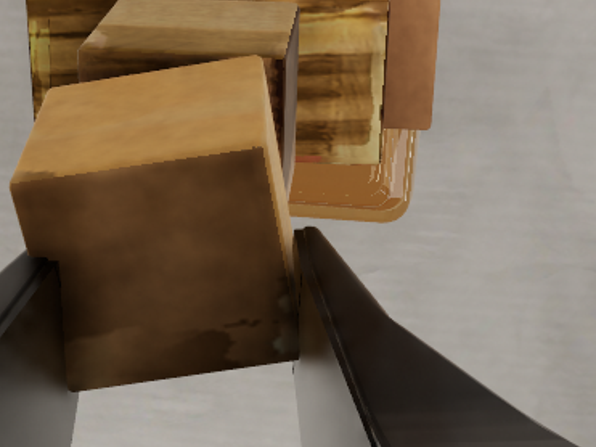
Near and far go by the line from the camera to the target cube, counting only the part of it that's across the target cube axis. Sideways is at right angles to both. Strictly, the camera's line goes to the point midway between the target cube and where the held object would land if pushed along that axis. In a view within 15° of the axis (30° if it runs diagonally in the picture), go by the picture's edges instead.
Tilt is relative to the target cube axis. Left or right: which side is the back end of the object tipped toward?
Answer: Right

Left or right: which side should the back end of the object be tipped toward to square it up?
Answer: Left

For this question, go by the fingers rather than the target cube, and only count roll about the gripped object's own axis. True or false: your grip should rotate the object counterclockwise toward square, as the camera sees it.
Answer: False

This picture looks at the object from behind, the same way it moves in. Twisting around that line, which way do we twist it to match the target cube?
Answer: Clockwise.
